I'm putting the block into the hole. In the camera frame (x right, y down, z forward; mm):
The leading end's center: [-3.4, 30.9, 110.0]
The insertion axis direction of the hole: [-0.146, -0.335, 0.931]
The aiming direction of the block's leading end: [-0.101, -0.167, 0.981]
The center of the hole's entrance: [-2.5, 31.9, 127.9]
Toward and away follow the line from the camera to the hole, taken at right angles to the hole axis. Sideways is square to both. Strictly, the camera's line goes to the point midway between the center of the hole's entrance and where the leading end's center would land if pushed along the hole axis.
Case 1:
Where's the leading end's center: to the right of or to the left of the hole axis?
left
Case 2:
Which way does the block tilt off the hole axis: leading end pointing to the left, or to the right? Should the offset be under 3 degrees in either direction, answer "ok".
ok
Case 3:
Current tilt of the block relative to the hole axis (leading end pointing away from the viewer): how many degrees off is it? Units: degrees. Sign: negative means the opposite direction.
+10.4
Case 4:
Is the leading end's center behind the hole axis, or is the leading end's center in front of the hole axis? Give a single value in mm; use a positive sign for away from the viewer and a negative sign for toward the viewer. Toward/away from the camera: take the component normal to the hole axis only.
-7.4
